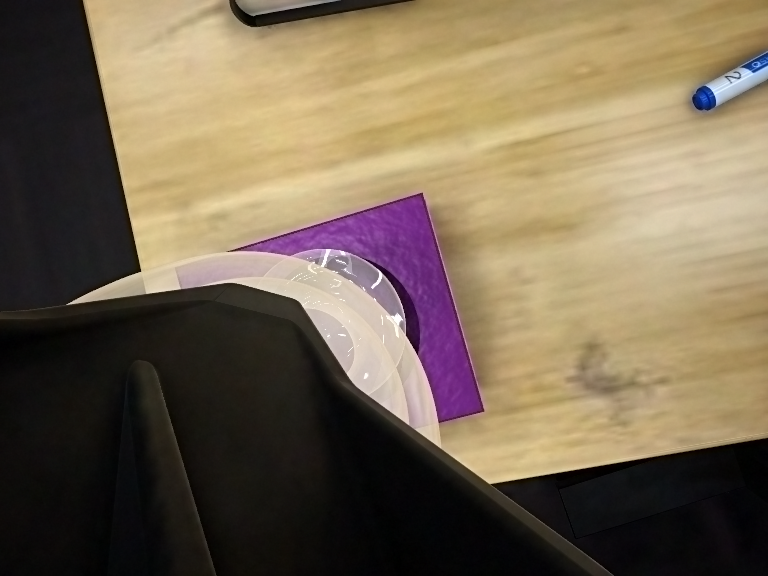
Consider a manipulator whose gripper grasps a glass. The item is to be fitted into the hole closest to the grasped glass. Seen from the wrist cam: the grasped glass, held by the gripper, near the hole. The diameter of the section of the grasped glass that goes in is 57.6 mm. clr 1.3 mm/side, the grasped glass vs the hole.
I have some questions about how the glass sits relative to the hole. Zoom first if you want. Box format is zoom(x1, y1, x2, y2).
zoom(140, 130, 490, 480)
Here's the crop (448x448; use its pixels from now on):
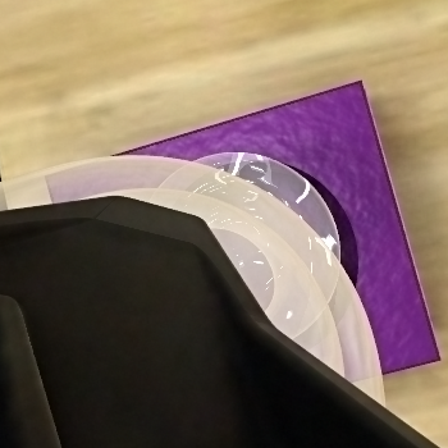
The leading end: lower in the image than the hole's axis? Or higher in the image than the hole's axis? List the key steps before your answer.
Leading end at [239, 251], hole at [256, 261]
Gap along the axis ≈ 8.5 mm
Pushed straight in, it lands at [246, 248]
Its miss has a component of 12.8 px toward the top of the picture
Scale that way ≈ 3.38 px/mm
Offset = 12.8 / 3.38 = 3.8 mm
Final answer: Higher
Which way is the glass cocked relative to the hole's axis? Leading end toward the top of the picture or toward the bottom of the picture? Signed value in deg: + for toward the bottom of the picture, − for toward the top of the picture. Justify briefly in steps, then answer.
Leading end at [239, 251]
10 mm back along its center line: [232, 262]
If it were straight, that would be at [231, 255]
The difference has a component of 7.5 px toward the bottom of the picture
At about 3.69 px/mm, that's 7.5 / 3.69 = 2.0 mm
Its tail end leans asin(2.0 / 10) = 12° that way, so its leading end points toward the top of the picture
Final answer: -12
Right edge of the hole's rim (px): [358, 263]
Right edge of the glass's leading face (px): [340, 252]
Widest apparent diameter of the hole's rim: 204 px
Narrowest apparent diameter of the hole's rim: 199 px
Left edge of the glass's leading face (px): [141, 250]
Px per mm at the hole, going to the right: 3.3
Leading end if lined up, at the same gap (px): [250, 265]
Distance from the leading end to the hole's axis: 4.9 mm
